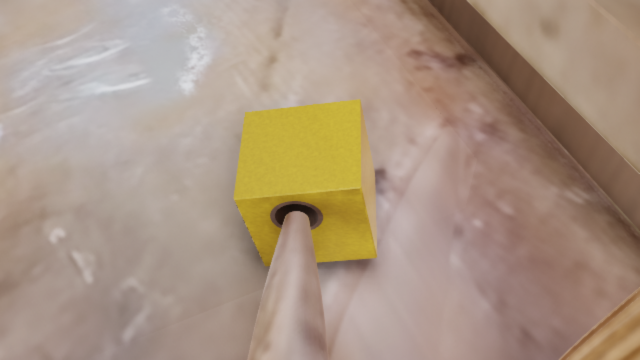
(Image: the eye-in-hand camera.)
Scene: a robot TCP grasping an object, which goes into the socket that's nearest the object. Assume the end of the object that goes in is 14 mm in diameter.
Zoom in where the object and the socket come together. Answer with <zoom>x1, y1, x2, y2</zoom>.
<zoom>180, 100, 440, 360</zoom>
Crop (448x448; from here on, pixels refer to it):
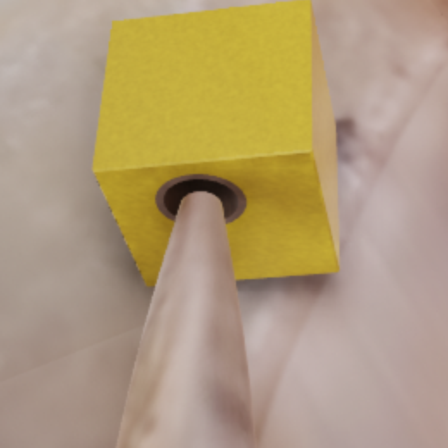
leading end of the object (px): (201, 199)
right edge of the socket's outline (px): (238, 204)
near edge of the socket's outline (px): (202, 179)
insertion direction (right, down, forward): [0.03, -0.78, 0.63]
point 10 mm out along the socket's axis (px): (198, 240)
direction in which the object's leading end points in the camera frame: [0.02, -0.68, 0.74]
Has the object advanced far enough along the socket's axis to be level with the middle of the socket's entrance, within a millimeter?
no
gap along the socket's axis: 6 mm
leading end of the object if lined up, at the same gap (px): (199, 226)
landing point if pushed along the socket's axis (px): (203, 174)
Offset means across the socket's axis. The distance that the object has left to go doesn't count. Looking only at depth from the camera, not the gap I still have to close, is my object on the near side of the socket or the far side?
It's on the near side.
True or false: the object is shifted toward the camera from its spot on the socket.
True
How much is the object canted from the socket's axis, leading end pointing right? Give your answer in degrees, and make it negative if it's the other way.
0
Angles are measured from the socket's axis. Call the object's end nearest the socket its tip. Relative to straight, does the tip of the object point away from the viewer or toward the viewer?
away
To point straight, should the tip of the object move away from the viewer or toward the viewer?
toward
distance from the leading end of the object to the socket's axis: 10 mm
